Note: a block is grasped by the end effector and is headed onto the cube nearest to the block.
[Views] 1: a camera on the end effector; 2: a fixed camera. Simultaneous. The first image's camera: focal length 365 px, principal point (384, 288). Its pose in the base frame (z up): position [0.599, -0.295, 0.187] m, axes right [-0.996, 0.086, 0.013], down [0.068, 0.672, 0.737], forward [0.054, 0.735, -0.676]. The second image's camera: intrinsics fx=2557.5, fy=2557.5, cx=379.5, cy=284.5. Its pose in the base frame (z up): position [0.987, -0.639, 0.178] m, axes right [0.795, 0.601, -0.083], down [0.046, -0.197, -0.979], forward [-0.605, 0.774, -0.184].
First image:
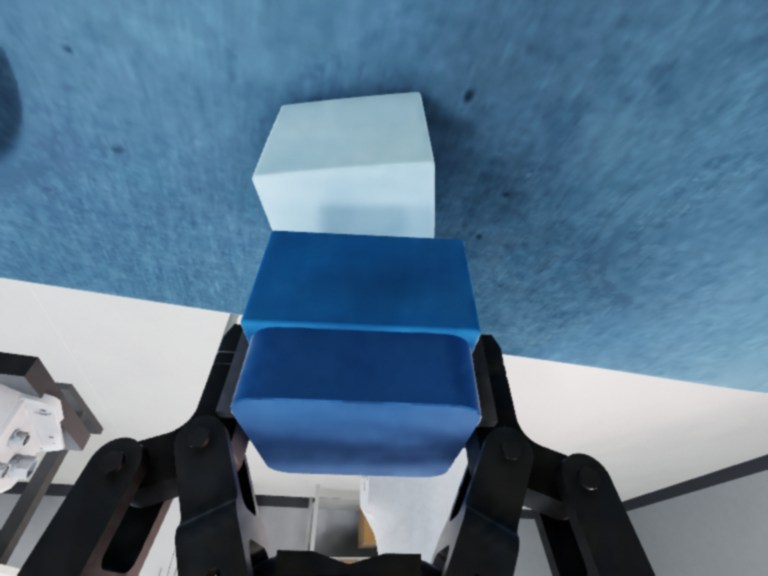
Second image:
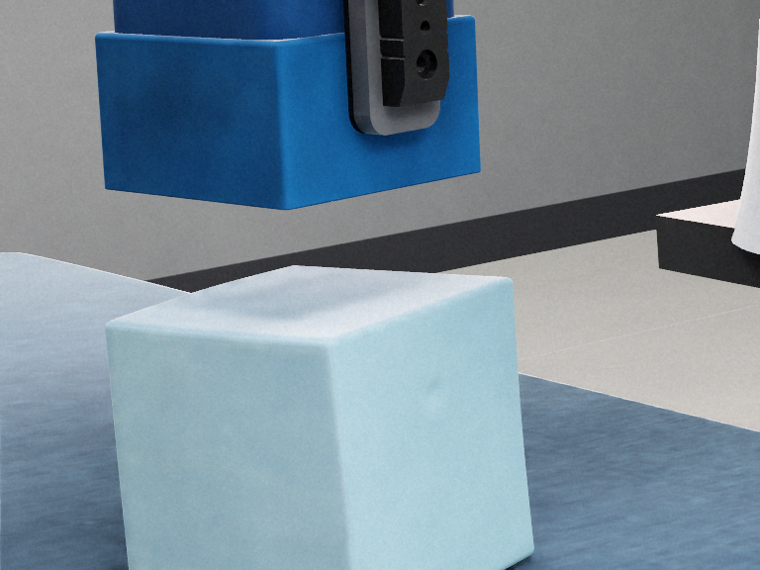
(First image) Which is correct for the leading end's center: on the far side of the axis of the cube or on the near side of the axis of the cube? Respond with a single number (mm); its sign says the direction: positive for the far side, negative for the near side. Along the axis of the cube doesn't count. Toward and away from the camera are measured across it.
2.8

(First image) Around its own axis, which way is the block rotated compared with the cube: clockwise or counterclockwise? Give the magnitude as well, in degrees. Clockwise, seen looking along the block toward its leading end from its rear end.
Clockwise, 8°

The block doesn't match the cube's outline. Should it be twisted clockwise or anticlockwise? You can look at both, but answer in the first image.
anticlockwise

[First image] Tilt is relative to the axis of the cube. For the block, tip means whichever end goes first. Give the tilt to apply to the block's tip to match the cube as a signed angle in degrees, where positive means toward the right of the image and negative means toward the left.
-2°

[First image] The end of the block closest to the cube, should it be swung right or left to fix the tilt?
It should be swung left.

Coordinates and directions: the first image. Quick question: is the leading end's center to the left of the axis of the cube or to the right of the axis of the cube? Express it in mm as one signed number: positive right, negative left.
4.8

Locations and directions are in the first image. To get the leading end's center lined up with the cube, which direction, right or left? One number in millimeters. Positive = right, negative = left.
-4.8

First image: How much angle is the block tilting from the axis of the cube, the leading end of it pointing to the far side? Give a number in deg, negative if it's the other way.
-1

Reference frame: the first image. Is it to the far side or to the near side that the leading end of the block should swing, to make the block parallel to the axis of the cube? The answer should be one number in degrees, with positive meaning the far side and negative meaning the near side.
1

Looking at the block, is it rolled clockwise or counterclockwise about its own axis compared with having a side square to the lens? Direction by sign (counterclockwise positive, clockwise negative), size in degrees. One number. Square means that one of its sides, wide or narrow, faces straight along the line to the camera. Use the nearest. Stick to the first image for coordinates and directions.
1

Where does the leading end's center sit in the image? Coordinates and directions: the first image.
(366, 296)

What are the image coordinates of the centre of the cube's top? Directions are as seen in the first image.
(356, 245)

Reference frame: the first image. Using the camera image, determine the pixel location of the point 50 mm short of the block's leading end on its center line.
(358, 427)

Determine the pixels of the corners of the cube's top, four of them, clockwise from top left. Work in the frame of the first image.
(252, 180), (436, 164), (433, 293), (300, 302)

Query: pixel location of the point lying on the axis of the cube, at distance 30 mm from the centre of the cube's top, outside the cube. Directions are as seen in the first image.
(353, 299)

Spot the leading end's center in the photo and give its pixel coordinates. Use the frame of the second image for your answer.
(292, 180)

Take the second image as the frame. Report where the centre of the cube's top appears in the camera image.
(307, 295)

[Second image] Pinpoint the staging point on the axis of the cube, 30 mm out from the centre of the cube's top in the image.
(296, 166)

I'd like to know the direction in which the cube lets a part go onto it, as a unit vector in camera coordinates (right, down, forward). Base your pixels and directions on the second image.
[0.08, 0.98, 0.18]

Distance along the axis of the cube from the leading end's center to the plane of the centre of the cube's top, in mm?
26.1 mm

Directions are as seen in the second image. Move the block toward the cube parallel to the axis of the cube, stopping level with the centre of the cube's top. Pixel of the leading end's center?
(302, 291)

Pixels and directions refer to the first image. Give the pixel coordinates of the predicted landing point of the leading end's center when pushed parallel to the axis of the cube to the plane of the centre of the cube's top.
(367, 251)

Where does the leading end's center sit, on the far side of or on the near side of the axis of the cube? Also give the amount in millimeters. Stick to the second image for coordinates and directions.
Far side, 5.5 mm

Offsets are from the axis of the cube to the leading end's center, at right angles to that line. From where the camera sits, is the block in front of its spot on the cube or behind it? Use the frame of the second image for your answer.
behind

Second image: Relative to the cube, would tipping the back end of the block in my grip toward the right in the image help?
No

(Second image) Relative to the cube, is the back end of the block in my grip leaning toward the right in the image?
Yes
